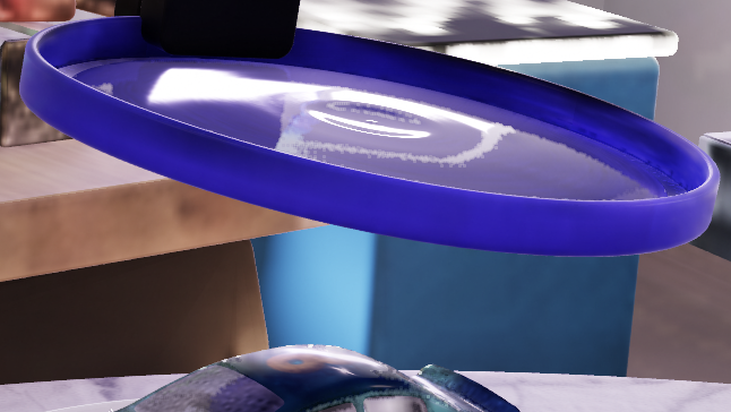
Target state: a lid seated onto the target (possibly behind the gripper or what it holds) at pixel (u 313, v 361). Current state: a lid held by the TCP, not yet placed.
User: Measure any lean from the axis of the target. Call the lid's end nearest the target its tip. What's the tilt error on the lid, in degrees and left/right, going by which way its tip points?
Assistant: 7° left

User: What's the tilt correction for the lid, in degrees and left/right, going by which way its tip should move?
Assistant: 7° right

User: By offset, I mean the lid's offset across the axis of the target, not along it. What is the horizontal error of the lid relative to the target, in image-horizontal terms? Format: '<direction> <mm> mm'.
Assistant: right 4.6 mm

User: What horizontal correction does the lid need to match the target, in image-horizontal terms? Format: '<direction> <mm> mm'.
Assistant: left 4.6 mm

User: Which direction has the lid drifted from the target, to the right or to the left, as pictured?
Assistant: It has drifted to the right.

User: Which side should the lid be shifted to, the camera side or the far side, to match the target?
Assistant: The camera side, 9.1 mm.

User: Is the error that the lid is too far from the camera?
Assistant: Yes

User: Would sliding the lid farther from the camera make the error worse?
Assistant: Yes
